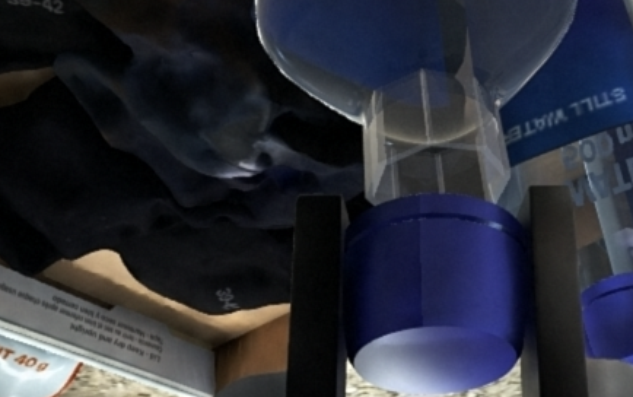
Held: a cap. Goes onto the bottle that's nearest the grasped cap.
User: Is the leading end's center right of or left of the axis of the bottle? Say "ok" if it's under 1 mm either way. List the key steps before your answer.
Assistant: Leading end at [434, 241], bottle at [438, 187]
Gap along the axis ≈ 9.6 mm
Pushed straight on, it lands at [429, 196]
Its miss has a component of 10.4 px left
Scale that way ≈ 5.57 px/mm
Offset = 10.4 / 5.57 = 1.9 mm
Final answer: left
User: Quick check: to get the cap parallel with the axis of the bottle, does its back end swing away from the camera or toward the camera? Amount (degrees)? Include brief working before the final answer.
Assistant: Leading end at [434, 241]
20 mm back along its center line: [436, 353]
If it were straight, that would be at [446, 351]
The difference has a component of 0.9 px away from the camera
At about 2.86 px/mm, that's 0.9 / 2.86 = 0.3 mm
Its back end leans asin(0.3 / 20) = 1° that way, so its leading end points toward the camera
Final answer: toward, 1°
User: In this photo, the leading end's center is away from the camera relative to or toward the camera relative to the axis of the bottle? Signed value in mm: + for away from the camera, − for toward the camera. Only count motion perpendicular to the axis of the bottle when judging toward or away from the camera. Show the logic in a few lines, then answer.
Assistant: Leading end at [434, 241], bottle at [438, 187]
Gap along the axis ≈ 9.6 mm
Pushed straight on, it lands at [429, 196]
Its miss has a component of 7.6 px away from the camera
Scale that way ≈ 3.3 px/mm
Offset = 7.6 / 3.3 = 2.3 mm
Final answer: +2.3
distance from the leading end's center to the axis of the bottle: 3.0 mm
